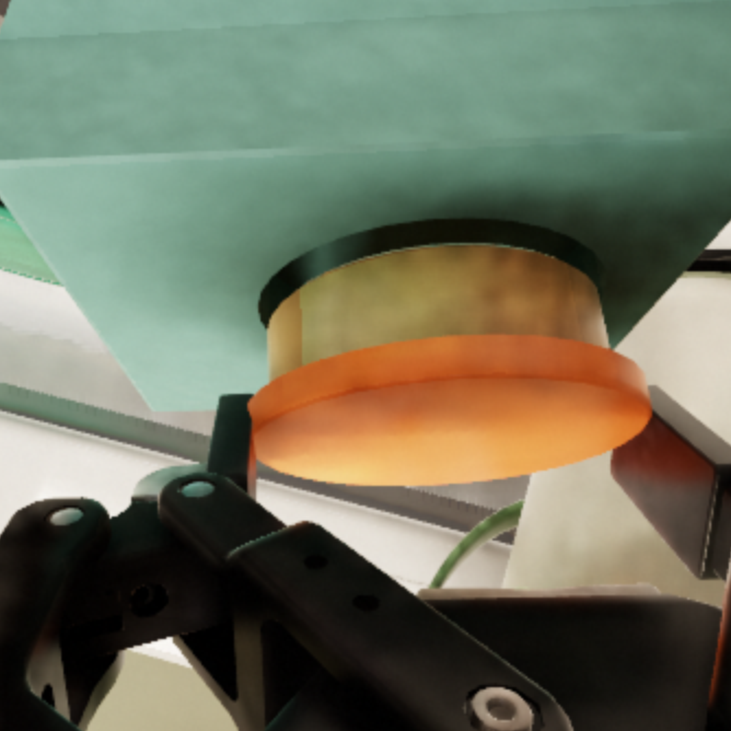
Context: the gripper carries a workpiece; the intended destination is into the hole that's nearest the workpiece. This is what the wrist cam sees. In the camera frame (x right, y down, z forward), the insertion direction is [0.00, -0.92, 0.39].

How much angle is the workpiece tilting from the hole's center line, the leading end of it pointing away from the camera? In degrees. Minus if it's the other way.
0
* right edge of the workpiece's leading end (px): (593, 302)

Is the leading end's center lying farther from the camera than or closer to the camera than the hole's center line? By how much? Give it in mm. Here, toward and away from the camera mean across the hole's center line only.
3.7 mm farther

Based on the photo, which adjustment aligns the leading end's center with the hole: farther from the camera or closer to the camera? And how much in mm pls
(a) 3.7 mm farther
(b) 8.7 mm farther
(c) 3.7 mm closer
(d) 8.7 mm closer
c
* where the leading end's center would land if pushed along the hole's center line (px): (426, 315)
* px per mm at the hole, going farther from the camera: 2.0
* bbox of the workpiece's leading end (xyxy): [269, 238, 593, 375]
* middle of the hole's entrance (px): (425, 308)
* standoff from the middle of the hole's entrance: 1.0 mm
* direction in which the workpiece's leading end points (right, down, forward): [-0.02, -0.92, 0.39]
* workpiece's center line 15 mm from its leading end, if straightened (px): (432, 386)
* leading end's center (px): (426, 320)

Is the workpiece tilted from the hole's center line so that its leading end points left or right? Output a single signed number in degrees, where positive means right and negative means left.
-1

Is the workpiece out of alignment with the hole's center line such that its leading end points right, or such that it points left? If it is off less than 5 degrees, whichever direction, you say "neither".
neither
